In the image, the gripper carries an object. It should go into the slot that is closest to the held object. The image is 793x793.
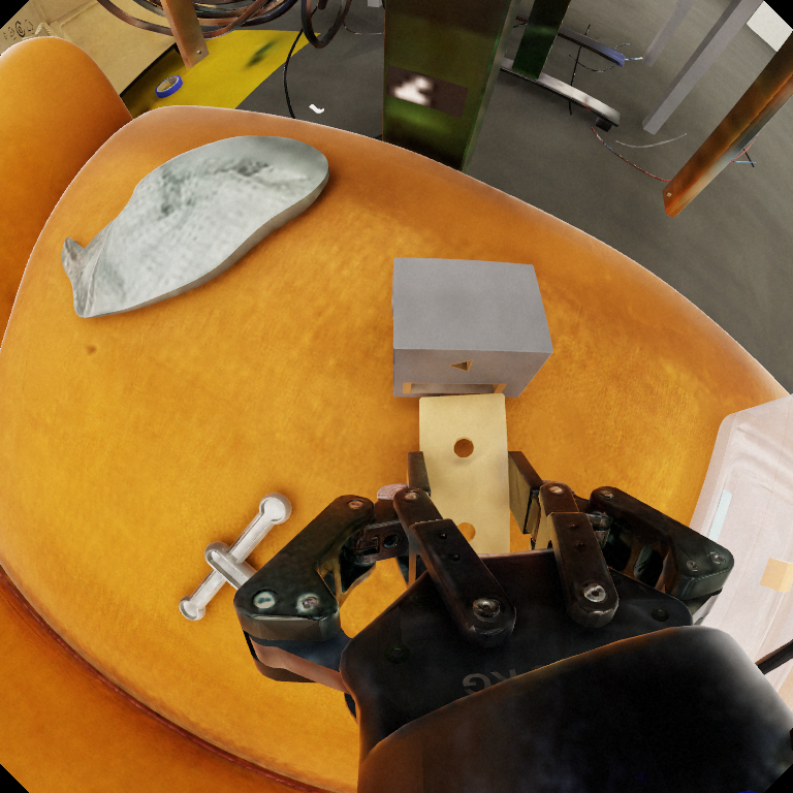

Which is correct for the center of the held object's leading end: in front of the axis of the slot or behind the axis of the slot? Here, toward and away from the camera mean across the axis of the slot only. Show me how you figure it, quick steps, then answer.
Leading end at (461, 397), slot at (454, 388)
Gap along the axis ≈ 3.6 mm
Pushed straight in, it lands at (461, 390)
Its miss has a component of 2.5 px away from the viewer
Scale that way ≈ 0.82 px/mm
Offset = 2.5 / 0.82 = 3.0 mm
So: Behind
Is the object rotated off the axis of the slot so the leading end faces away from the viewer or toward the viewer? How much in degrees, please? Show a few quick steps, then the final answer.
If it were straight, the object would be seen about 68° from end-on
It's seen about 74° from end-on
Its rear end leans 74 - 68 = 6° away from the viewer, so its leading end points toward the viewer
So: 6° toward
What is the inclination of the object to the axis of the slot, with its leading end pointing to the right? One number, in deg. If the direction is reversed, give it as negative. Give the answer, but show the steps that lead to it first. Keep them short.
Leading end at (461, 397)
50 mm back along its center line: (464, 504)
If it were straight, that would be at (467, 503)
The difference has a component of 2.4 px to the left
At about 2.24 px/mm, that's 2.4 / 2.24 = 1.1 mm
Its rear end leans asin(1.1 / 50) = 1° that way, so its leading end points to the right
So: +1
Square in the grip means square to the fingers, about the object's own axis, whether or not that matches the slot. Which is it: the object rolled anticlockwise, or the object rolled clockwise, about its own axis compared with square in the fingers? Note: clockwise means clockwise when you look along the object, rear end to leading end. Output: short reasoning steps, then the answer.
Across its leading end, its midline runs from (420, 399) to (503, 395)
Square in the fingers, that would run from (420, 397) to (502, 397)
So it's rolled about 12° anticlockwise
So: Anticlockwise
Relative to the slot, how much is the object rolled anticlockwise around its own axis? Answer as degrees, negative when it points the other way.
+12
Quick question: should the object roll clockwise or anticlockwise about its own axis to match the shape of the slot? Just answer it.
Clockwise
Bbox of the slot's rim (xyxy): [410, 383, 499, 393]
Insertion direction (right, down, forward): [0.00, -0.93, 0.38]
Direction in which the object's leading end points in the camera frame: [0.01, -0.96, 0.27]
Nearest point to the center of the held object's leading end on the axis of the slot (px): (454, 395)
